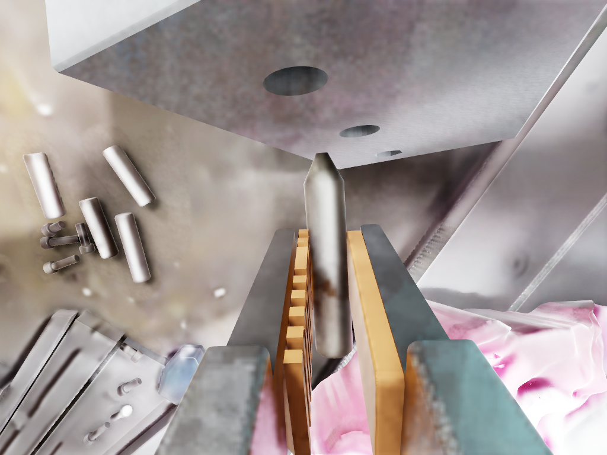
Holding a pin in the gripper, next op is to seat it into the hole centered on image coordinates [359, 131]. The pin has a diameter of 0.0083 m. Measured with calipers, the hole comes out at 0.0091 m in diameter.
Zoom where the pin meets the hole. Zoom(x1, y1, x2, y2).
zoom(190, 70, 410, 290)
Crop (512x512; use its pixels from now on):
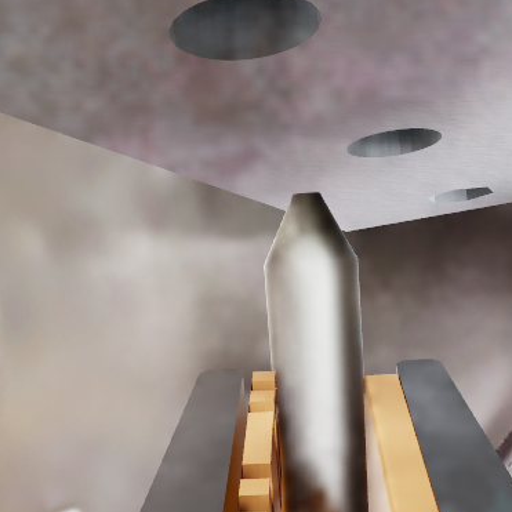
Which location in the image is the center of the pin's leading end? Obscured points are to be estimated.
[306, 193]
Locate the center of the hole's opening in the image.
[393, 143]
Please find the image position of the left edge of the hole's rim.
[346, 150]
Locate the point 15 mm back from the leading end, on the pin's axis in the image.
[317, 360]
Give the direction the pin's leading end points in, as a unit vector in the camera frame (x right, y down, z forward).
[-0.07, -0.98, -0.16]
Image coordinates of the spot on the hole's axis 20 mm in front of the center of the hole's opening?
[414, 349]
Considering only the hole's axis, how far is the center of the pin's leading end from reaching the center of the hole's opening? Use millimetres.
5.4 mm
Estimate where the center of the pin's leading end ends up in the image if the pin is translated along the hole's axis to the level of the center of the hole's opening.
[300, 133]
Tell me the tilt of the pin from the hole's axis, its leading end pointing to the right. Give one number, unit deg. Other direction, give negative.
3
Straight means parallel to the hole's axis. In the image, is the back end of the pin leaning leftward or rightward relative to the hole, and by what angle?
Leftward, 3°
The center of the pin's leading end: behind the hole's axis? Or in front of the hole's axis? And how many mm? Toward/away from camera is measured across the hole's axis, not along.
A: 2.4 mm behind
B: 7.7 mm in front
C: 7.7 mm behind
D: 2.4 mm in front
B
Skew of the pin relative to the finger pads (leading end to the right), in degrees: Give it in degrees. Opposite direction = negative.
-1
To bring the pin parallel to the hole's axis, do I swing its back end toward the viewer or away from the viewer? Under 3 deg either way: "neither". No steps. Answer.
toward
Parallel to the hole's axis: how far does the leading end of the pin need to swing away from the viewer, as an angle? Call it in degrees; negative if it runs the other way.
9
